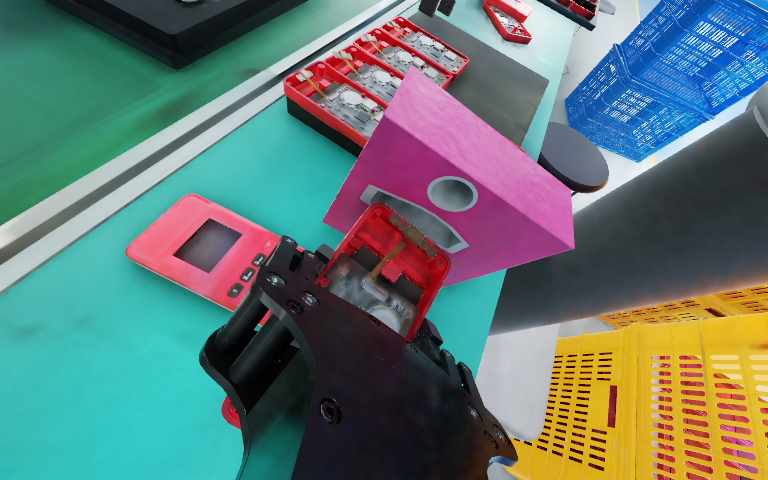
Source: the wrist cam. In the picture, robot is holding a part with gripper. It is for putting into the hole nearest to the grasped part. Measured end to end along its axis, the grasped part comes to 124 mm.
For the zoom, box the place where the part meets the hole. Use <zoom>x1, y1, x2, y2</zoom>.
<zoom>310, 160, 540, 390</zoom>
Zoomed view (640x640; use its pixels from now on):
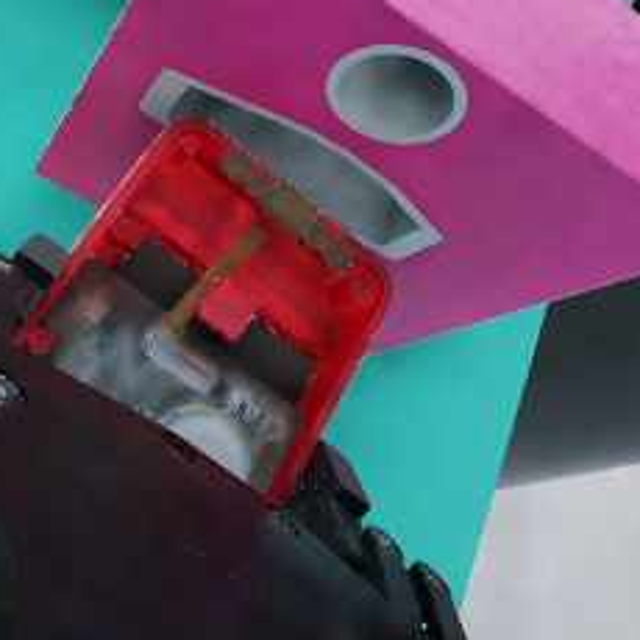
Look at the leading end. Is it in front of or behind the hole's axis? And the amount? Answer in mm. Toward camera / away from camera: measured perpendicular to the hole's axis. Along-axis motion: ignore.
Behind, 0.3 mm
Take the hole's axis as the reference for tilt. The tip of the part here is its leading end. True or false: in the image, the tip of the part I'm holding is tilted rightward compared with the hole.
True
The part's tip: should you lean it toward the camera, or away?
away
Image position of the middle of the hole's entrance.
(300, 167)
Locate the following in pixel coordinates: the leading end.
(289, 198)
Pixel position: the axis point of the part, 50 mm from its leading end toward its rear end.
(166, 393)
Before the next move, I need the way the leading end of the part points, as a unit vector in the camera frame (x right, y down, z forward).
[0.52, -0.77, 0.37]
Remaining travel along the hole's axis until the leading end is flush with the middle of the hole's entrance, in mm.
8.8 mm
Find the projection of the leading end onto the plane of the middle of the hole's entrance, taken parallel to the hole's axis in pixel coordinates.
(299, 167)
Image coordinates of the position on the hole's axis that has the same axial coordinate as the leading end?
(290, 198)
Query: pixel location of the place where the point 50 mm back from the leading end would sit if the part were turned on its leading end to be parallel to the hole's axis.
(220, 412)
